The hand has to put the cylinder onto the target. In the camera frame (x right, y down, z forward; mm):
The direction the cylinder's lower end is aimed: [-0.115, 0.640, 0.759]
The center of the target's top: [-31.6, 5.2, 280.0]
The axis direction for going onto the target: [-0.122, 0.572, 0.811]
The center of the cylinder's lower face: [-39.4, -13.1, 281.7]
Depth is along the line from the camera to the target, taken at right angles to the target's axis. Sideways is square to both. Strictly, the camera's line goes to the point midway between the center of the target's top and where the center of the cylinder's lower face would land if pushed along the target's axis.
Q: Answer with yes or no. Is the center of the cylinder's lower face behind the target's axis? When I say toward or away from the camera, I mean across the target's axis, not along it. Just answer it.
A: Yes
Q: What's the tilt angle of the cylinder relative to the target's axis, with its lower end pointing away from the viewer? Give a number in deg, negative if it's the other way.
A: -5
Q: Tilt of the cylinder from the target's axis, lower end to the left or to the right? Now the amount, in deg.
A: 0°
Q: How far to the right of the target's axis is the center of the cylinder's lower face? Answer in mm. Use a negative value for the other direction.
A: -8.1
